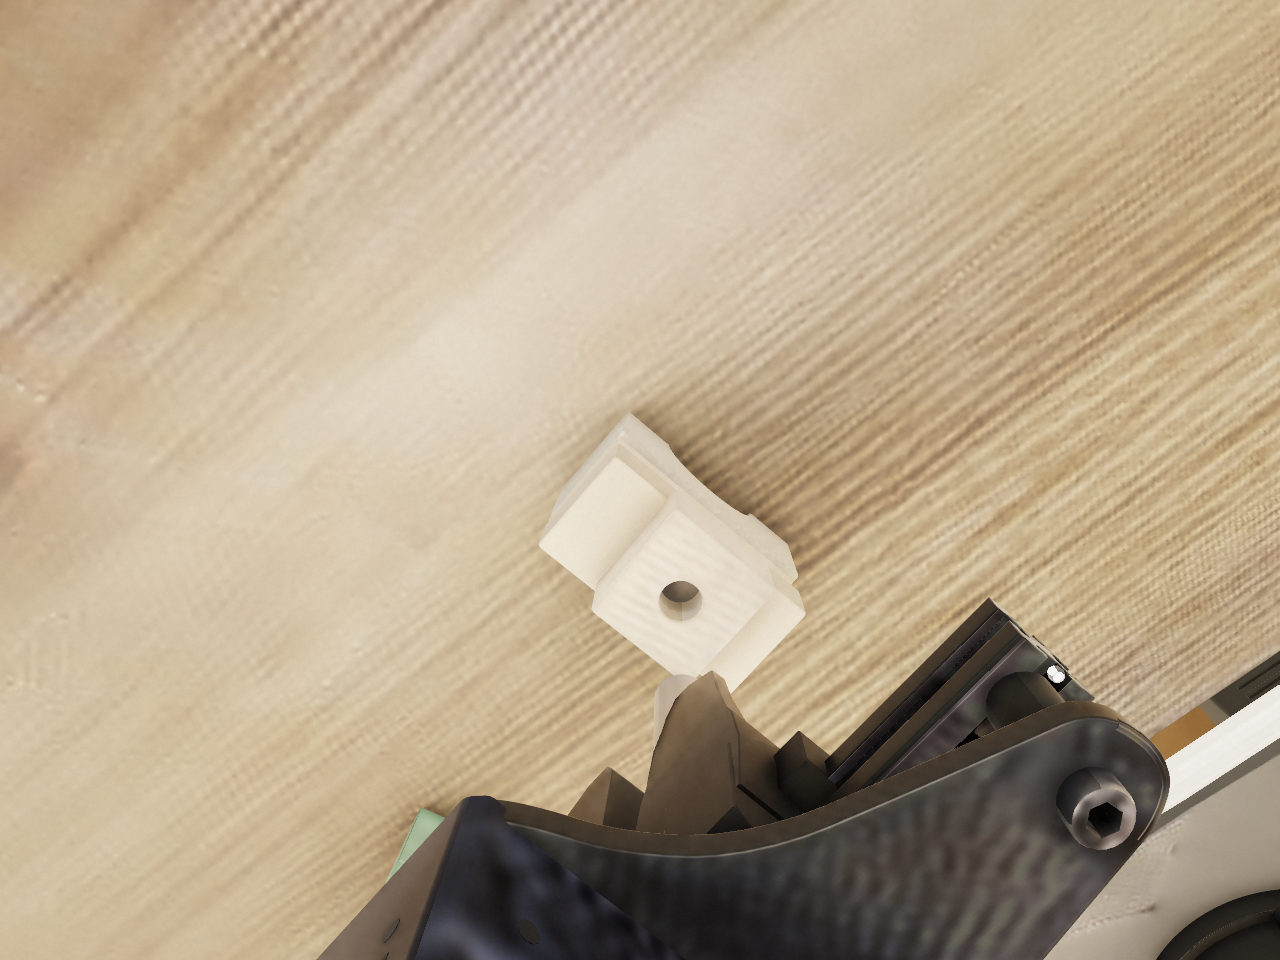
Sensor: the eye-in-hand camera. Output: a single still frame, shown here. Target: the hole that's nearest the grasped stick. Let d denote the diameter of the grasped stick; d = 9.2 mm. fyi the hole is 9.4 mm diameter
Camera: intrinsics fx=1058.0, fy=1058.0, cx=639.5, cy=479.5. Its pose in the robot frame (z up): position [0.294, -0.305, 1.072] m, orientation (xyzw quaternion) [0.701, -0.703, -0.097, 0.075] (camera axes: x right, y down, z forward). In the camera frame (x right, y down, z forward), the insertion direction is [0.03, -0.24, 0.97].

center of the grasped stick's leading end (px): (681, 698)
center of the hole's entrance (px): (680, 602)
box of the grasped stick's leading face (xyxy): [654, 673, 709, 723]
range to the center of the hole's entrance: 23.6 cm
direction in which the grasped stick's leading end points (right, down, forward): [0.02, -0.24, 0.97]
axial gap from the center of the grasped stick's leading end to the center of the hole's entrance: 58 mm
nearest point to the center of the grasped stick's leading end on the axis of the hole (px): (683, 724)
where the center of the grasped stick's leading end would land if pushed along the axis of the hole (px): (679, 582)
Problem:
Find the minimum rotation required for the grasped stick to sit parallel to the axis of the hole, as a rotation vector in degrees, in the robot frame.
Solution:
[-1, 0, 0]
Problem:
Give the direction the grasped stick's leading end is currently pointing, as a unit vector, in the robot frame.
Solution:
[0.00, 0.01, -1.00]
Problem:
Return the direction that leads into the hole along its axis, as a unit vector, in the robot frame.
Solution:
[0.00, 0.00, -1.00]
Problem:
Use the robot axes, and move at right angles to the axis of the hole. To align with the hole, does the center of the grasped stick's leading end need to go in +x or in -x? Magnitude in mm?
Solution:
5 mm -x
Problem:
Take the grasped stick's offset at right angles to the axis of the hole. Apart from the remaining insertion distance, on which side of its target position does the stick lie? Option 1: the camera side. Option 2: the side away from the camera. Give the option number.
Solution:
1
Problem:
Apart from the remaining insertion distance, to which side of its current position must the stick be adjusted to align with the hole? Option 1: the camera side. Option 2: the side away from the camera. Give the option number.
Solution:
2
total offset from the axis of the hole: 5 mm
